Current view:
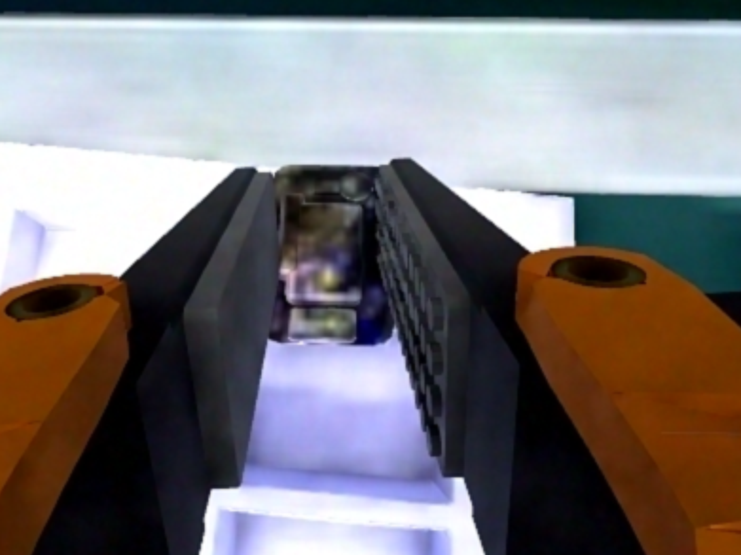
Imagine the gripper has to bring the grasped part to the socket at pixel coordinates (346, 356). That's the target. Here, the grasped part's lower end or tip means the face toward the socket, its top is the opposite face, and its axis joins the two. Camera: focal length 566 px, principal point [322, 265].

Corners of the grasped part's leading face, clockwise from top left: [273, 166], [392, 168], [393, 347], [261, 343]
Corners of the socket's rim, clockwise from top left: [249, 221], [463, 237], [453, 505], [220, 483]
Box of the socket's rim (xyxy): [220, 221, 463, 505]
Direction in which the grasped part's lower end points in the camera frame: [0.03, 0.33, 0.94]
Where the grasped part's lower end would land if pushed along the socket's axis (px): [330, 256]

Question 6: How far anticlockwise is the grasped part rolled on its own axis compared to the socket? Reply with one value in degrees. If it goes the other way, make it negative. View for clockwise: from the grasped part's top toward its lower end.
+3

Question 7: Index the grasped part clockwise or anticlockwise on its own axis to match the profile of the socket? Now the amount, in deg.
Clockwise, 3°

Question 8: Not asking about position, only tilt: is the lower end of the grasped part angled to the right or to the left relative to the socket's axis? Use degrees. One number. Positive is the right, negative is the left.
0

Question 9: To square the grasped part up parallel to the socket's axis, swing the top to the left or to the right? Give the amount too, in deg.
0°

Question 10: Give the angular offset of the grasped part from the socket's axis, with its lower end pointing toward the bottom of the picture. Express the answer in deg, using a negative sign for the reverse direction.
+9

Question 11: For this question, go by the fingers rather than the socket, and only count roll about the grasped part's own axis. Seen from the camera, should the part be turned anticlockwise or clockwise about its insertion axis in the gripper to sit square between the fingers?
Anticlockwise

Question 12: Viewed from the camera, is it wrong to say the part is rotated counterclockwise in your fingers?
Yes

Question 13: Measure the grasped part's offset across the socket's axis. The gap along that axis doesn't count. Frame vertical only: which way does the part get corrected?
Toward the bottom

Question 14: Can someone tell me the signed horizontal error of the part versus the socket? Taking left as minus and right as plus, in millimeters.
-3 mm
